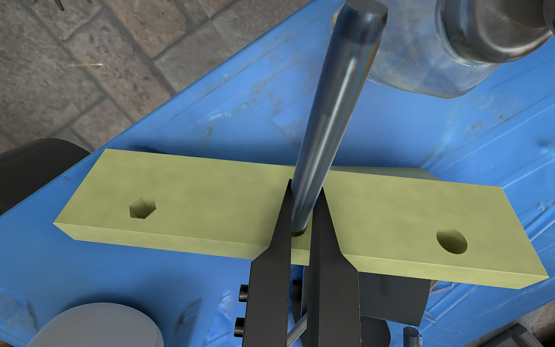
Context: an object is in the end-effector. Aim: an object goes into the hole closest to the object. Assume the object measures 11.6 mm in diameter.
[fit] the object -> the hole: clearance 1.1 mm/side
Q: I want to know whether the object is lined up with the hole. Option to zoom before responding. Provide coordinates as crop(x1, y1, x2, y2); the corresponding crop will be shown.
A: crop(220, 150, 330, 260)
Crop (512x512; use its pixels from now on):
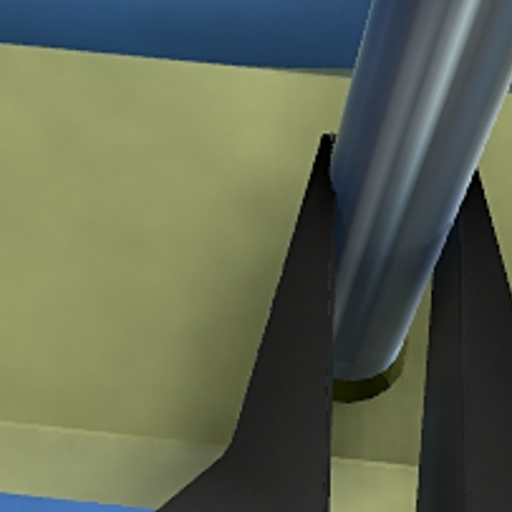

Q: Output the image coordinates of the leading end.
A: [346, 327]

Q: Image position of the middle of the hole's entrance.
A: [342, 340]

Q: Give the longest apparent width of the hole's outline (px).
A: 135 px

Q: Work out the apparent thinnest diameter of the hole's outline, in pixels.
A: 119 px

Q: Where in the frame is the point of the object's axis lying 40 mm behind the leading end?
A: [432, 72]

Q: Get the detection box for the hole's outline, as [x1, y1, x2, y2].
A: [274, 282, 409, 403]

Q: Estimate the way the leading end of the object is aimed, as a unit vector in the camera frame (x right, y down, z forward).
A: [-0.11, 0.62, 0.78]

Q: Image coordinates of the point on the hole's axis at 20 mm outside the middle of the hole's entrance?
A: [359, 234]

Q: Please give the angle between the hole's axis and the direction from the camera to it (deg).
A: 29°

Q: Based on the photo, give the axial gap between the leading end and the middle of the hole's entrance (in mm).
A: 3.8 mm

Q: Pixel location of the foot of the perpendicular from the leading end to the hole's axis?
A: [345, 322]

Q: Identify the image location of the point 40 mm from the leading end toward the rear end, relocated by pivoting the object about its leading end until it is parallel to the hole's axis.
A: [388, 67]

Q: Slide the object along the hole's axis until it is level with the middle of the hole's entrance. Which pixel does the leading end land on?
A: [343, 345]

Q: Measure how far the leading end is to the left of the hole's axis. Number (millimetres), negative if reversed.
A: -0.2

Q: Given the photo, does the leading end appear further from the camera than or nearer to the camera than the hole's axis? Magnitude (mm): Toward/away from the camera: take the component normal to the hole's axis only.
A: nearer, 0.5 mm

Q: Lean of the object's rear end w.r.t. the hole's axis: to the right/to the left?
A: right

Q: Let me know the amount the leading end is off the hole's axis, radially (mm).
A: 0.5 mm
